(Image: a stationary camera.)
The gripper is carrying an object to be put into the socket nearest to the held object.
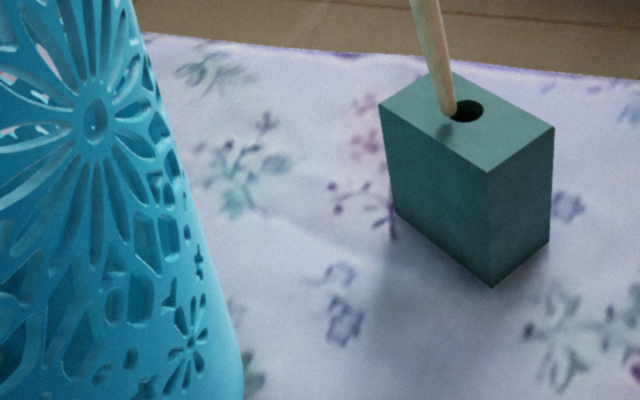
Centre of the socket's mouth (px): [465, 111]
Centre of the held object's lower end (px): [449, 112]
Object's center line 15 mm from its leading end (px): [437, 58]
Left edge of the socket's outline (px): [447, 112]
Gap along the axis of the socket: 2.1 mm
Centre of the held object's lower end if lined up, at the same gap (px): [465, 104]
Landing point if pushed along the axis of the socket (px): [450, 120]
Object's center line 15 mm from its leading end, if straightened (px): [445, 58]
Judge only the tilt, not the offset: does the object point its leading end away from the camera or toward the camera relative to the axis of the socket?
Toward
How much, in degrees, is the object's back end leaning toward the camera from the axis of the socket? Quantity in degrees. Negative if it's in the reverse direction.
-3
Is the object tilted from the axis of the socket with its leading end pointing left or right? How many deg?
7° right
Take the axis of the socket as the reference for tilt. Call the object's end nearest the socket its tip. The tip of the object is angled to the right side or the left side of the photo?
It is angled to the right side.
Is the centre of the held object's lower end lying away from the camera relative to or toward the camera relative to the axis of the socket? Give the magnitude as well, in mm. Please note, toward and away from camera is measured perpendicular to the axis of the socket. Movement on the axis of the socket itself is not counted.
2.7 mm toward
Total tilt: 7°
